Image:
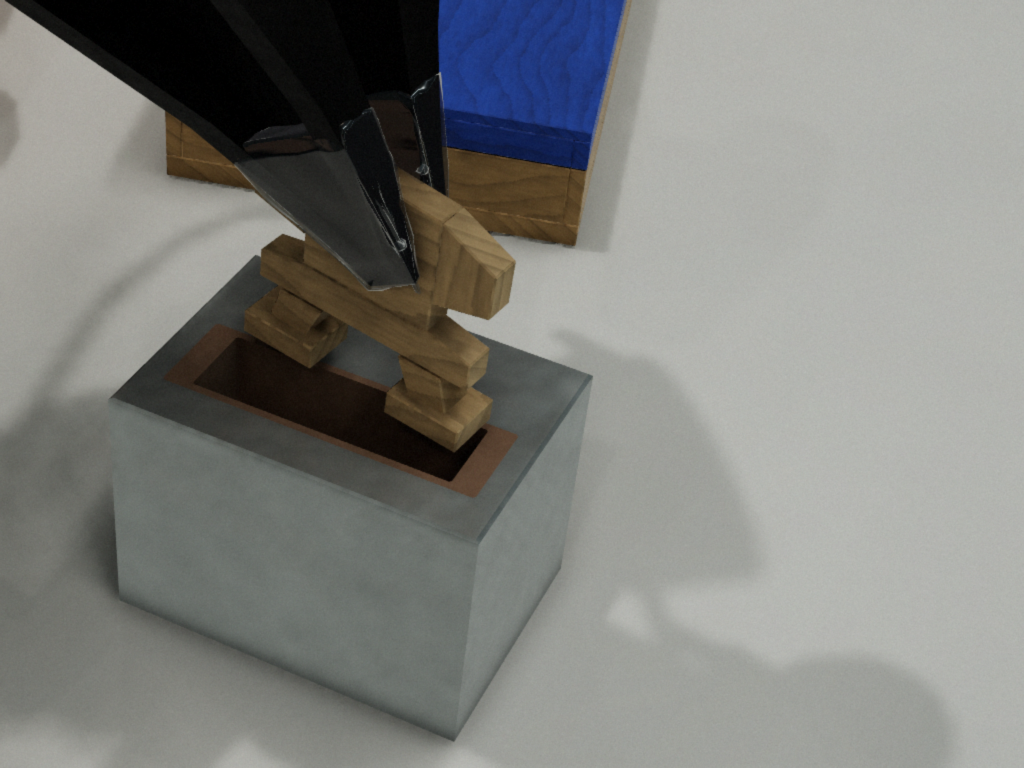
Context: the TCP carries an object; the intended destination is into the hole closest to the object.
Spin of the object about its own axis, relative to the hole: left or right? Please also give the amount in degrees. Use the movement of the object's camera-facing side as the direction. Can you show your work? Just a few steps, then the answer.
Across its lower end, its midline runs from (262, 315) to (472, 436)
Matched to the hole, that would run from (250, 326) to (483, 424)
So it's rolled about 9° left
=> 9° left
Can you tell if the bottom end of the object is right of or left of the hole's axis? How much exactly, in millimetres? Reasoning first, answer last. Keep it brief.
Lower end at (365, 374), hole at (340, 406)
Gap along the axis ≈ 3.4 mm
Pushed straight in, it lands at (364, 389)
Its miss has a component of 23.1 px right
Scale that way ≈ 5.73 px/mm
Offset = 23.1 / 5.73 = 4.0 mm
=> 4.0 mm right
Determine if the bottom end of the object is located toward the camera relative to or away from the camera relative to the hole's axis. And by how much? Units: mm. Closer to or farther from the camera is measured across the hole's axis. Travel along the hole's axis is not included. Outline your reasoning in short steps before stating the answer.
Lower end at (365, 374), hole at (340, 406)
Gap along the axis ≈ 3.4 mm
Pushed straight in, it lands at (364, 389)
Its miss has a component of 18.5 px away from the camera
Scale that way ≈ 3.7 px/mm
Offset = 18.5 / 3.7 = 5.0 mm
=> 5.0 mm away
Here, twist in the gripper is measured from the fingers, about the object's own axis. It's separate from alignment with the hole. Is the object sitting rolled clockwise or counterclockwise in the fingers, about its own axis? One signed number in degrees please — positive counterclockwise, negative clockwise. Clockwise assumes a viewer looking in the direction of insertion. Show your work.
Across its lower end, its midline runs from (262, 315) to (472, 436)
Square in the fingers, that would run from (263, 315) to (471, 437)
So it's rolled about 1° counterclockwise
=> 1
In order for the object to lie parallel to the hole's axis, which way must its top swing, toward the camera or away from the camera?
away
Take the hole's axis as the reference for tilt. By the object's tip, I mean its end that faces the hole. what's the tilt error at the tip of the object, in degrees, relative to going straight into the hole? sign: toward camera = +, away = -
-4°
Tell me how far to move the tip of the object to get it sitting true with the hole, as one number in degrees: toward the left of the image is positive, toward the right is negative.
-2°
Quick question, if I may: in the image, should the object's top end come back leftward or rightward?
It should come back 2° leftward.
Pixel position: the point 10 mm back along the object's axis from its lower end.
(369, 332)
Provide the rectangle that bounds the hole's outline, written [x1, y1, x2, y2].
[192, 336, 488, 482]
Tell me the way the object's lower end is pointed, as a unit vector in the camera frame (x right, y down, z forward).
[-0.13, 0.72, 0.68]
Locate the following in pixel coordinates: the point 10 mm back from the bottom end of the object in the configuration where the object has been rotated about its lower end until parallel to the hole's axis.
(367, 329)
